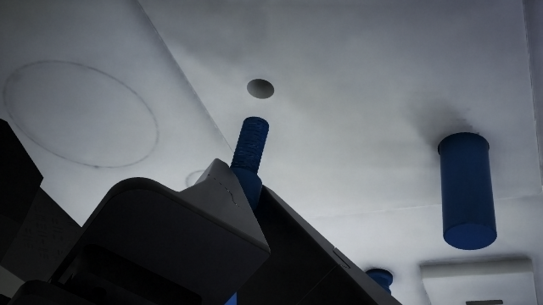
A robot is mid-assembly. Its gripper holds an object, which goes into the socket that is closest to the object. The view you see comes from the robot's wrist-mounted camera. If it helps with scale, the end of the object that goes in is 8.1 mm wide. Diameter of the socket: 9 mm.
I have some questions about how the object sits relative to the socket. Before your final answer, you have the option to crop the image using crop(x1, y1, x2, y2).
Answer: crop(170, 10, 390, 230)
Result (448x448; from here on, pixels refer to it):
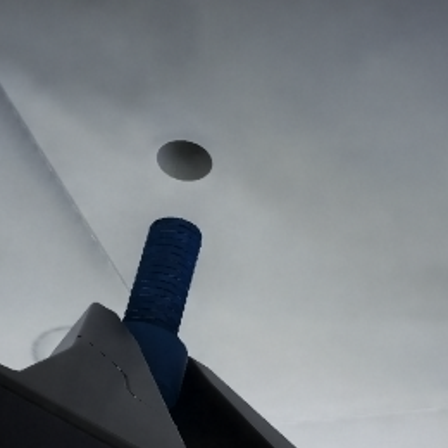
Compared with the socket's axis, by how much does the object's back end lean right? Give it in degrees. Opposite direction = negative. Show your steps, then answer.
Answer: Leading end at (176, 233)
20 mm back along its center line: (145, 344)
If it were straight, that would be at (154, 338)
The difference has a component of 8.0 px left
At about 7.08 px/mm, that's 8.0 / 7.08 = 1.1 mm
Its back end leans asin(1.1 / 20) = 3° that way, so its leading end points right
So: -3
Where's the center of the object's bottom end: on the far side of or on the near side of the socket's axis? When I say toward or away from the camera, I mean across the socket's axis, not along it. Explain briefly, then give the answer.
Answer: Leading end at (176, 233), socket at (184, 161)
Gap along the axis ≈ 19.5 mm
Pushed straight in, it lands at (194, 142)
Its miss has a component of 20.5 px to the near side
Scale that way ≈ 4.41 px/mm
Offset = 20.5 / 4.41 = 4.6 mm
So: Near side
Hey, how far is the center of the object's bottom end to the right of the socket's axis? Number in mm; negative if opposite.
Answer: 1.0
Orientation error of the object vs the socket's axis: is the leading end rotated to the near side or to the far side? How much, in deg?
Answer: Near side, 6°
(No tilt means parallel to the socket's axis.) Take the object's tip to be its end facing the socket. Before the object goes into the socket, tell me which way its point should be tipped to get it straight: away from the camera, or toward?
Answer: Away
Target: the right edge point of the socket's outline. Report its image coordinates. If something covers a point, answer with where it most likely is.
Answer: (211, 167)
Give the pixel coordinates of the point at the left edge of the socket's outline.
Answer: (156, 155)
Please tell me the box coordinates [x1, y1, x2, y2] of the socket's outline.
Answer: [156, 141, 211, 181]
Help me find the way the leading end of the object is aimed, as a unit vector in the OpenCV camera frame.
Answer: [0.20, -0.81, 0.55]
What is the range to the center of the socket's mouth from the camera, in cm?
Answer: 21.2 cm
